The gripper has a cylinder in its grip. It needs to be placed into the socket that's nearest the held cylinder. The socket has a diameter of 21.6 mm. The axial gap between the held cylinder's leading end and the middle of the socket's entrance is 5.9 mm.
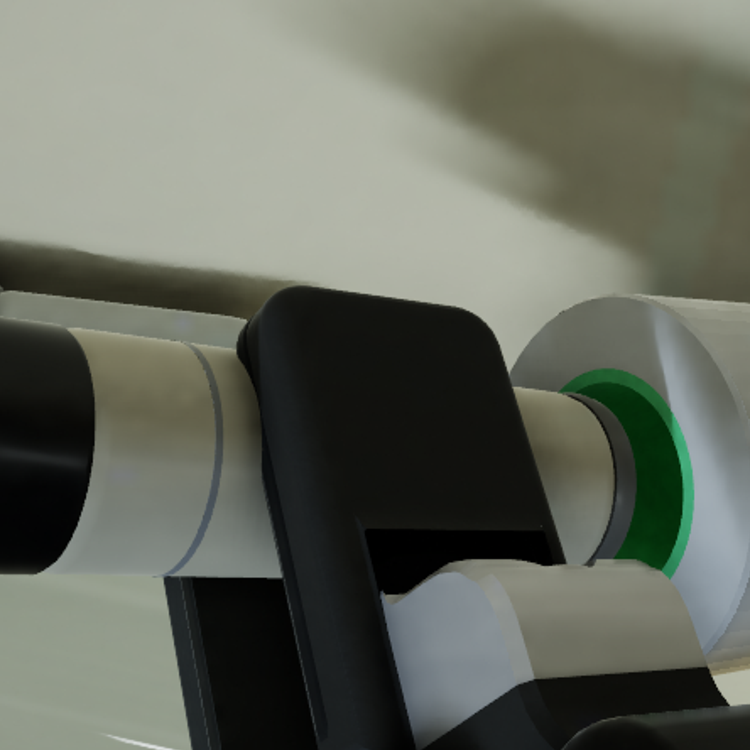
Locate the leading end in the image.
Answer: (573, 489)
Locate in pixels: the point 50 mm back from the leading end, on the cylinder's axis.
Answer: (59, 449)
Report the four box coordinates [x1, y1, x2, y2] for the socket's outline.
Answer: [535, 382, 683, 598]
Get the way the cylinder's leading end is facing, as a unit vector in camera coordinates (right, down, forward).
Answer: [0.76, 0.10, 0.65]
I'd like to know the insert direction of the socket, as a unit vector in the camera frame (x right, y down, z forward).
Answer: [0.75, 0.01, 0.66]
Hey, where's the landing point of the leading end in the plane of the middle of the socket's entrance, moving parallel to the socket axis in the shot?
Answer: (617, 486)
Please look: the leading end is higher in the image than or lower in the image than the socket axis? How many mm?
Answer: higher, 0.3 mm
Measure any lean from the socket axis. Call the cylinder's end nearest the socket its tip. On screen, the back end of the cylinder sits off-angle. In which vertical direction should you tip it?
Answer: Down
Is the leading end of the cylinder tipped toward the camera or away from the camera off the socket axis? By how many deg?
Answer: 0 degrees
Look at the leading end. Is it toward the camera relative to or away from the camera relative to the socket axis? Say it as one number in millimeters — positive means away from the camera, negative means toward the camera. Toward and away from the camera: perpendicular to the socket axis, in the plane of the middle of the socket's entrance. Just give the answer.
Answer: -1.9
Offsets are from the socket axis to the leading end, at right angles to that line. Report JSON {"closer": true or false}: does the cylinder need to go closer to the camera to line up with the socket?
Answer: {"closer": false}
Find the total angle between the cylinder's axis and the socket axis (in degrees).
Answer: 5 degrees
